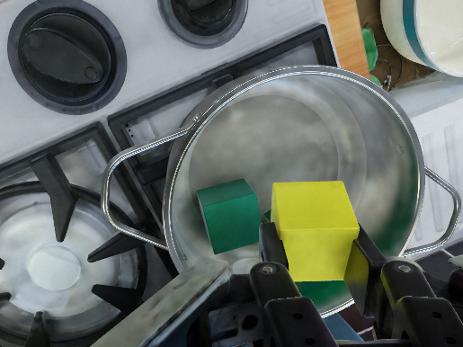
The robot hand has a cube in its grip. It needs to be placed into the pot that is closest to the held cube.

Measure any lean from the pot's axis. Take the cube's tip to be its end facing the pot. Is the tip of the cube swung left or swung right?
It's swung right.

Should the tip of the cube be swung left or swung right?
It should be swung left.

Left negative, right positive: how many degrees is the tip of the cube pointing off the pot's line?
10°

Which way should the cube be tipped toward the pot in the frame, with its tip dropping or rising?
dropping

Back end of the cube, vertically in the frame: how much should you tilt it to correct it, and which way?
19°, up

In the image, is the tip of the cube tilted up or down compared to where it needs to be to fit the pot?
up

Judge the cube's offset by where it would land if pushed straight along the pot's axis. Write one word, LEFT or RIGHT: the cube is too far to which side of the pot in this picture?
LEFT

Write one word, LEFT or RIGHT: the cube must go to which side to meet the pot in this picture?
RIGHT

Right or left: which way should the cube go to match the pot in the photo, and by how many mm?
Right, 3.4 mm

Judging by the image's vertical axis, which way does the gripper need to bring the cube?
Down
